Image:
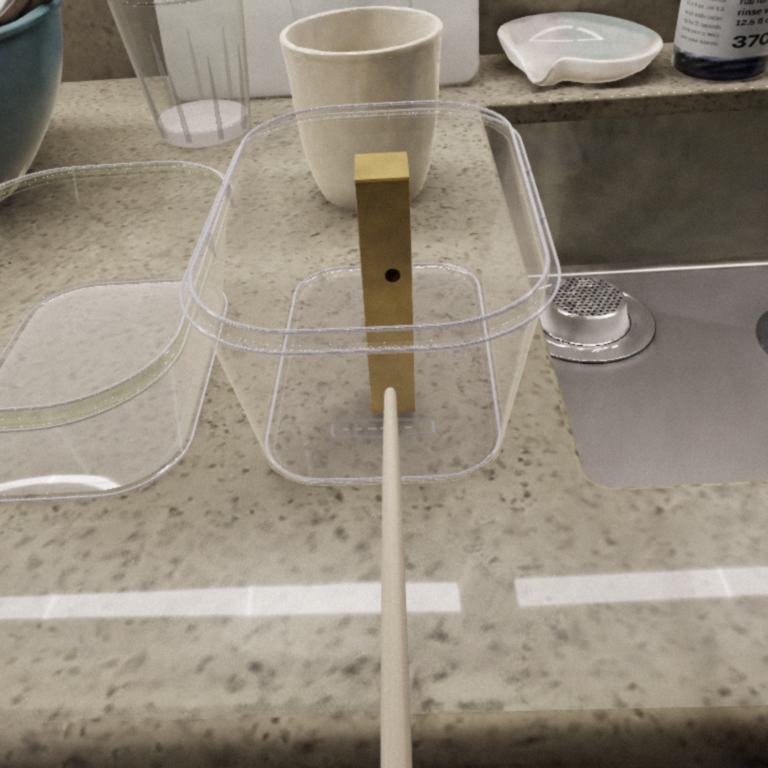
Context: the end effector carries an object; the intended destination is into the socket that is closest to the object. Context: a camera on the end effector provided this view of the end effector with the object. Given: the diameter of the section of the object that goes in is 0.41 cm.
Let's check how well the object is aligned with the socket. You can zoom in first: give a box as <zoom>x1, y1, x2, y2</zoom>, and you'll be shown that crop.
<zoom>250, 250, 530, 530</zoom>
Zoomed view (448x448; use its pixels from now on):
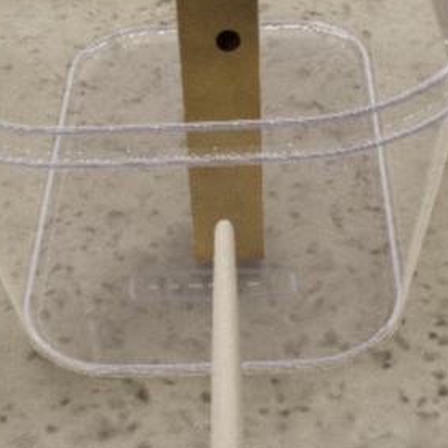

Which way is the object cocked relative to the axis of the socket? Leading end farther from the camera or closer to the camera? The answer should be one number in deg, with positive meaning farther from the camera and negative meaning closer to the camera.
-3

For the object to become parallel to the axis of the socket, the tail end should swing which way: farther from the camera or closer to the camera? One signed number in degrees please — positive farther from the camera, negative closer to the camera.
-3
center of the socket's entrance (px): [228, 40]
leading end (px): [224, 223]
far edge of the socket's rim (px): [228, 51]
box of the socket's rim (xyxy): [215, 30, 240, 51]
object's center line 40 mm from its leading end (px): [227, 391]
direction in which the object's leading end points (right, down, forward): [-0.01, -0.67, 0.74]
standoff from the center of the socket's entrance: 64 mm
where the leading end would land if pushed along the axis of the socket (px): [215, 41]
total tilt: 3°
